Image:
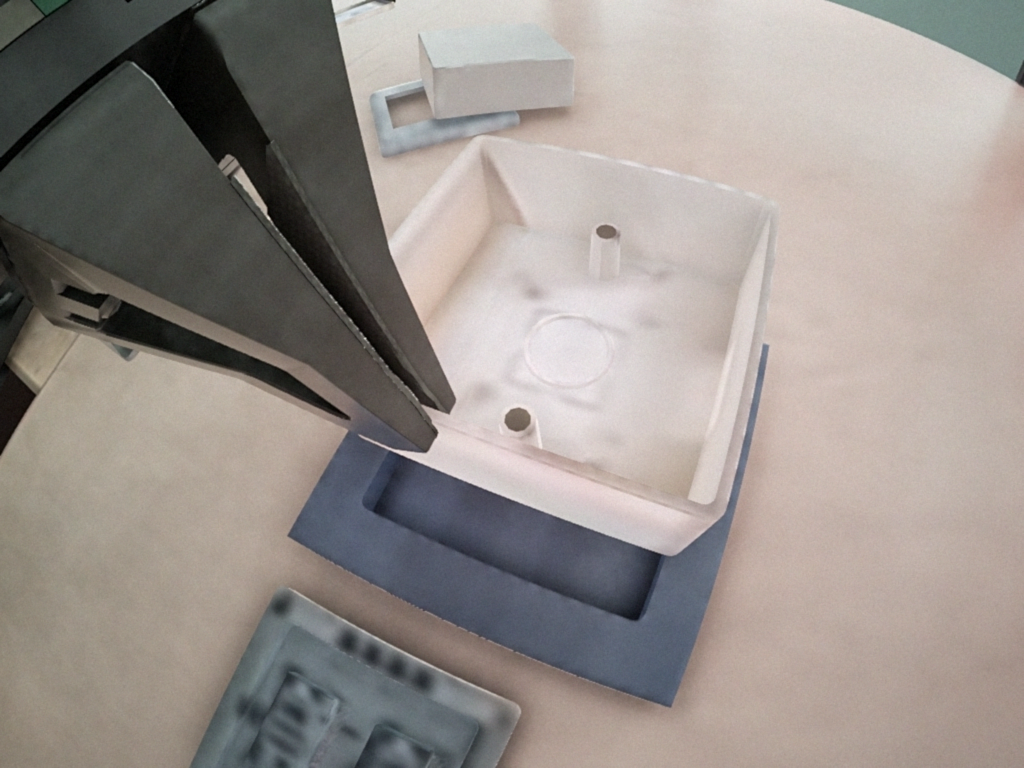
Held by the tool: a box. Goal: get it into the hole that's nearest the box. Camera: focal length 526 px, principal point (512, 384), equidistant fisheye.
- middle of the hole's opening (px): (551, 433)
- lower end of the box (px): (568, 353)
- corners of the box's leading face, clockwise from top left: (491, 218), (747, 286), (678, 560), (353, 435)
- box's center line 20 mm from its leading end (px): (568, 304)
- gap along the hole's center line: 29.1 mm
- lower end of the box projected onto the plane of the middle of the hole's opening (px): (566, 407)
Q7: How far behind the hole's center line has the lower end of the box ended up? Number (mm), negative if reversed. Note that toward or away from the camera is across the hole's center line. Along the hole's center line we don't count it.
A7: 8.9
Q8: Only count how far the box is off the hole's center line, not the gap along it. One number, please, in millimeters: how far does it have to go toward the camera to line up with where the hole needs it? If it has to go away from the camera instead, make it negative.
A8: +8.9 mm
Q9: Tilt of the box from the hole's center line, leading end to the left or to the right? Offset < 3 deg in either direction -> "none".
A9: none
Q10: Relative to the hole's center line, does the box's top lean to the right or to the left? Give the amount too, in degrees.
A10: 1 deg left
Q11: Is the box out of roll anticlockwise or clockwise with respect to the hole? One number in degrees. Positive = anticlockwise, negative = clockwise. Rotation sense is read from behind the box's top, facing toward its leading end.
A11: 0
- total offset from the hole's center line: 10.1 mm
